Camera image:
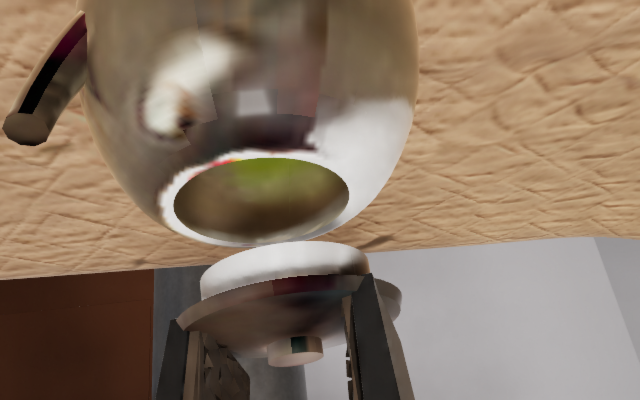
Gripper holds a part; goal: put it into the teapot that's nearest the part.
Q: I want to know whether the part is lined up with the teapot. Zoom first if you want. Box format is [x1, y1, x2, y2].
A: [150, 30, 520, 400]
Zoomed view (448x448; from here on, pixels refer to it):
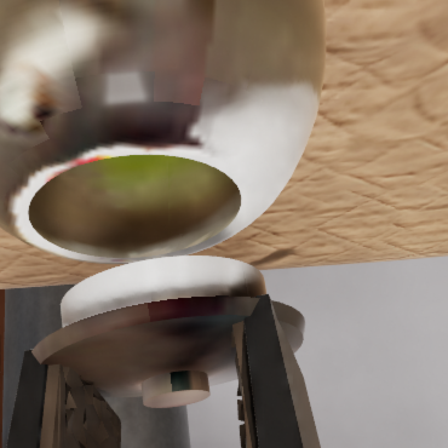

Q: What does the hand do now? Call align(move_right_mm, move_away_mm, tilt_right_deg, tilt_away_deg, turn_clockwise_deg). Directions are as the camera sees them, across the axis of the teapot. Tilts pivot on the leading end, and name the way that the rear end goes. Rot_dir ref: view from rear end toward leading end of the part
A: align(-3.6, 2.1, -2, -1, 0)
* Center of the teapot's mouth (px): (136, 212)
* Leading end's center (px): (164, 298)
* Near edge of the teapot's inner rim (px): (130, 154)
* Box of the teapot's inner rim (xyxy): [29, 154, 241, 257]
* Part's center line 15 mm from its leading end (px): (175, 384)
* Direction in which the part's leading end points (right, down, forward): [-0.15, -0.88, 0.45]
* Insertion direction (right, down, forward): [-0.11, -0.87, 0.48]
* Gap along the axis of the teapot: 18 mm
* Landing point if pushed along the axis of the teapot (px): (155, 205)
